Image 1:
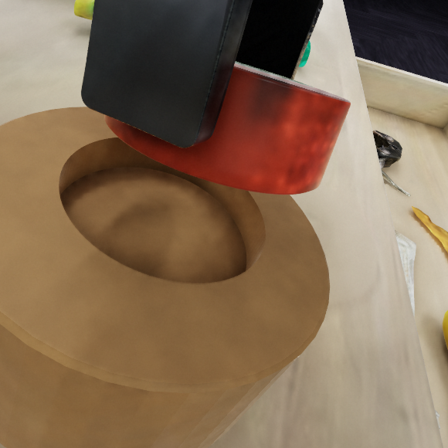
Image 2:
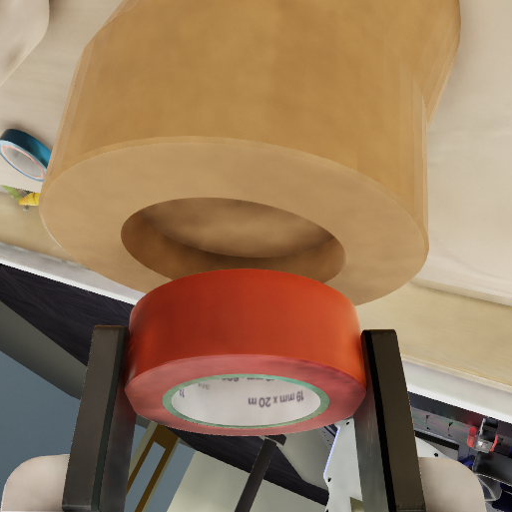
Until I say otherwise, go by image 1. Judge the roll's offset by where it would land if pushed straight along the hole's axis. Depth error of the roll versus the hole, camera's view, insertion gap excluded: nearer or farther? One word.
farther
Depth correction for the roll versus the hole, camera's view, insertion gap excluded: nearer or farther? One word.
nearer
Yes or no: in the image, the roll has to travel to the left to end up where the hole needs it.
Yes
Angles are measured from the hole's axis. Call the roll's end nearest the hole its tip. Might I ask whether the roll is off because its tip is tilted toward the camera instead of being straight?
Yes
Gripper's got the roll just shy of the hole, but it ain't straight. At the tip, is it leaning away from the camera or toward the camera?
Toward
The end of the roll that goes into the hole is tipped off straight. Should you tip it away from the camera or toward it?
away
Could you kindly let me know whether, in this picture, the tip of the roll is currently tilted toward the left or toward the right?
The tip is tilted toward the right.
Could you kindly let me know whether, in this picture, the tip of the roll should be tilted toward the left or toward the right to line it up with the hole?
The tip should be tilted toward the left.
